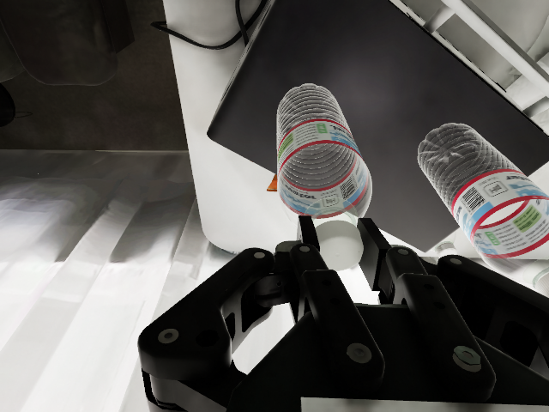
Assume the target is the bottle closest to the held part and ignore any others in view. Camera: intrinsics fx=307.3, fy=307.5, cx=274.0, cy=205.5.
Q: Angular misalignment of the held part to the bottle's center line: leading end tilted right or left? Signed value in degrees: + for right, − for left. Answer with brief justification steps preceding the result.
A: Leading end at (334, 239)
10 mm back along its center line: (337, 253)
If it were straight, that would be at (337, 253)
The difference has a component of 0.0 px right
At about 1.99 px/mm, that's 0.0 / 1.99 = 0.0 mm
Its rear end leans asin(0.0 / 10) = 0° that way
So: 0

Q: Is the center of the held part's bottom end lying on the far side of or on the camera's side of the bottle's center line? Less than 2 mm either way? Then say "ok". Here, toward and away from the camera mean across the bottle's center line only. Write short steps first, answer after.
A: Leading end at (334, 239), bottle at (331, 227)
Gap along the axis ≈ 13.3 mm
Pushed straight on, it lands at (331, 223)
Its miss has a component of 4.5 px towards the camera
Scale that way ≈ 1.29 px/mm
Offset = 4.5 / 1.29 = 3.5 mm
So: Camera's side
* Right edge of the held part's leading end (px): (360, 234)
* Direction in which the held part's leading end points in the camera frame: [0.01, -0.61, 0.79]
